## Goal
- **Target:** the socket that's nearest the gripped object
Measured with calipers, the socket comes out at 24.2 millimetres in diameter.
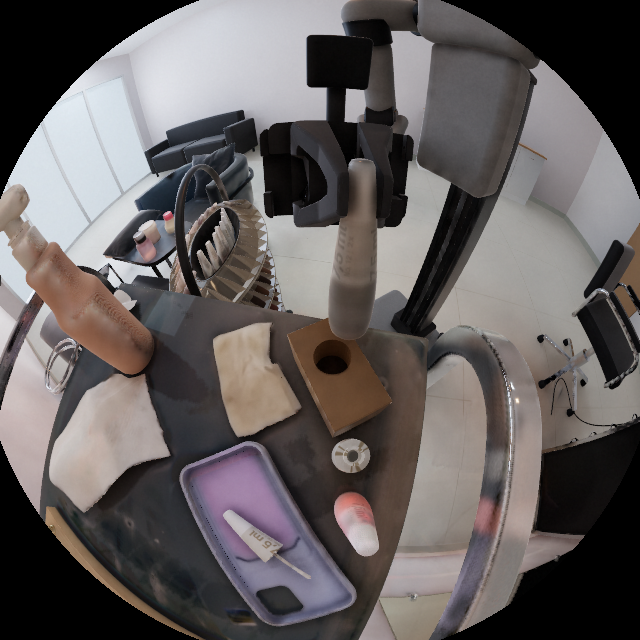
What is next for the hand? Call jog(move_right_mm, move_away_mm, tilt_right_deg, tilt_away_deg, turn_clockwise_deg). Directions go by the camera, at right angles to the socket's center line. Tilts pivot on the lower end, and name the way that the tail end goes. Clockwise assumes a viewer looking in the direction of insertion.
jog(-7.6, -9.2, 1, -7, 0)
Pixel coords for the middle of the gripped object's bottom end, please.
(348, 326)
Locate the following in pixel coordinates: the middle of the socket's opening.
(332, 356)
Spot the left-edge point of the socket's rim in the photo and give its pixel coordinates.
(313, 354)
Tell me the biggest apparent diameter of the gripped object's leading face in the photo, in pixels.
37
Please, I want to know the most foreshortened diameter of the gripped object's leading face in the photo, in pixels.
29
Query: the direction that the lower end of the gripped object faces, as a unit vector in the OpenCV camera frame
[0.02, 0.64, 0.77]
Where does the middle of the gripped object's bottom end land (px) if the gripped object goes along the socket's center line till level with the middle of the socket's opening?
(345, 344)
